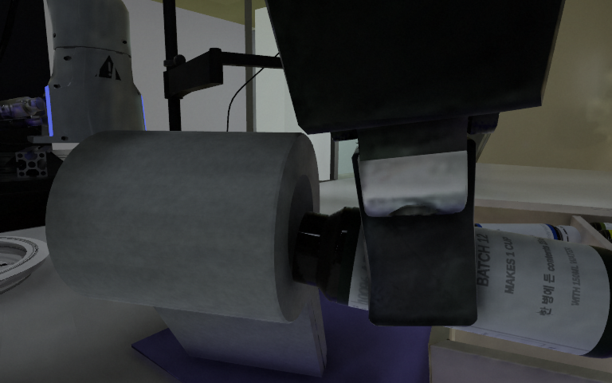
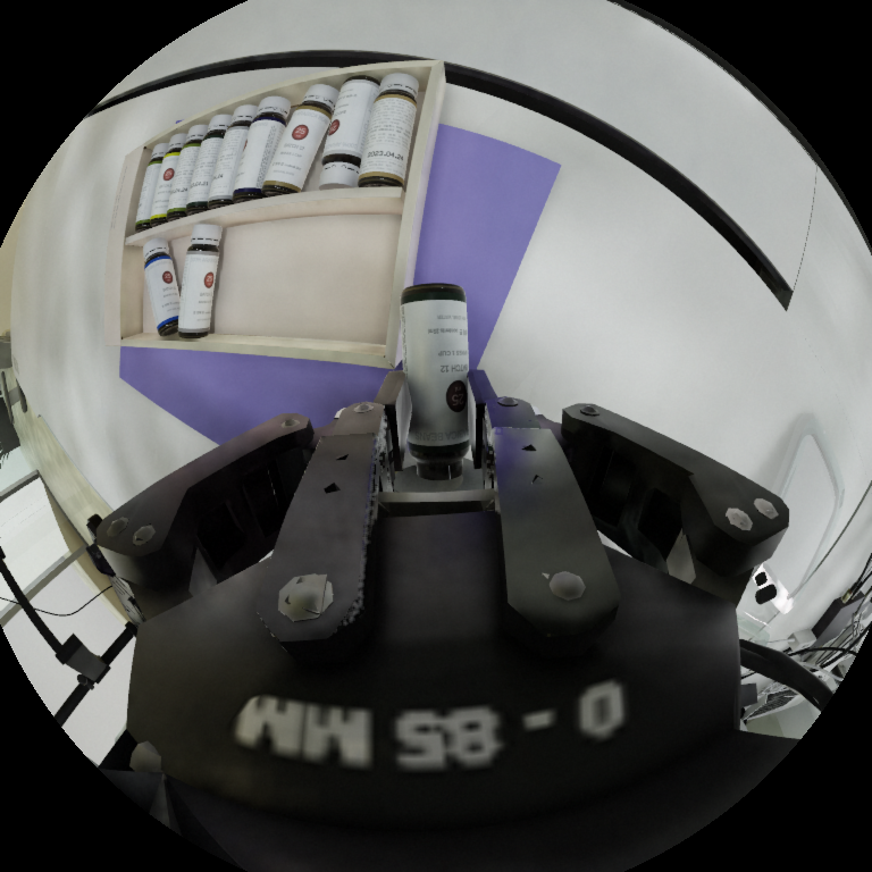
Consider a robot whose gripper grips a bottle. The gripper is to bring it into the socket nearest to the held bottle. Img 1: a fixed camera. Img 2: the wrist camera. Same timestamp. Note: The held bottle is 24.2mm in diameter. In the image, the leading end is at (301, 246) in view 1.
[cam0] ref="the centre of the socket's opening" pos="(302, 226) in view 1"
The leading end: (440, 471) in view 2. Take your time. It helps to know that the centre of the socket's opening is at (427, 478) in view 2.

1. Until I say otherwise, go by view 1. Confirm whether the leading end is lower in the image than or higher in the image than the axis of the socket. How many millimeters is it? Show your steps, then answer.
Leading end at (301, 246), socket at (302, 226)
Gap along the axis ≈ 1.1 mm
Pushed straight in, it lands at (297, 245)
Its miss has a component of 19.6 px down in the image
Scale that way ≈ 3.86 px/mm
Offset = 19.6 / 3.86 = 5.1 mm
So: lower, 5.1 mm
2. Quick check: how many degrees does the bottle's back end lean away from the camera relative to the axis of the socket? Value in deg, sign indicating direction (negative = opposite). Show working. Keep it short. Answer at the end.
If it were straight, the bottle would be seen about 77° from end-on
It's seen about 80° from end-on
Its back end leans 80 - 77 = 3° away from the camera, so its leading end points toward the camera
So: 3
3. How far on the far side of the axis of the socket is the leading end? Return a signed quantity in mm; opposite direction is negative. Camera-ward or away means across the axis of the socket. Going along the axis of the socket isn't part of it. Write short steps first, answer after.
View 1: leading end at (301, 246), socket at (302, 226)
View 2: leading end at (440, 471), socket at (427, 478)
Let g be the gap along the axis, d the offset away from view 1's camera, and s the offset downward in view 1
s ≈ 5.1 mm
In view 1 it looks 0.3 mm out along the axis: 0.97 g + 0.23 d - 0.01 s = 0.3
In view 2 it looks 5.3 mm across the axis (right is positive): -0.88 d + 0.47 s = 5.3
Solving: g = 1.1 mm, d = -3.3 mm
So: -3.3
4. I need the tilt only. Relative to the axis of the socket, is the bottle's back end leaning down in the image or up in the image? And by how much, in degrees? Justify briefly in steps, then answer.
Leading end at (301, 246)
50 mm back along its center line: (511, 285)
If it were straight, that would be at (516, 263)
The difference has a component of 22.7 px down in the image
At about 4.44 px/mm, that's 22.7 / 4.44 = 5.1 mm
Its back end leans asin(5.1 / 50) = 6° that way, so its leading end points up in the image
So: down, 6°
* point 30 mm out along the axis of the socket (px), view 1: (419, 234)
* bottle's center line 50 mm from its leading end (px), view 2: (434, 342)
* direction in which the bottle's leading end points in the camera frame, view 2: [0.04, 0.97, 0.25]
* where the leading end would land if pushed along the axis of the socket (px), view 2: (440, 474)
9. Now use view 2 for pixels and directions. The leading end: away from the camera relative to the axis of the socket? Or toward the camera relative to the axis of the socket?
away
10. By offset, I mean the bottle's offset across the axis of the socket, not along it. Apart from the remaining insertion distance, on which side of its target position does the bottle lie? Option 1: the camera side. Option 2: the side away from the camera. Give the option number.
2
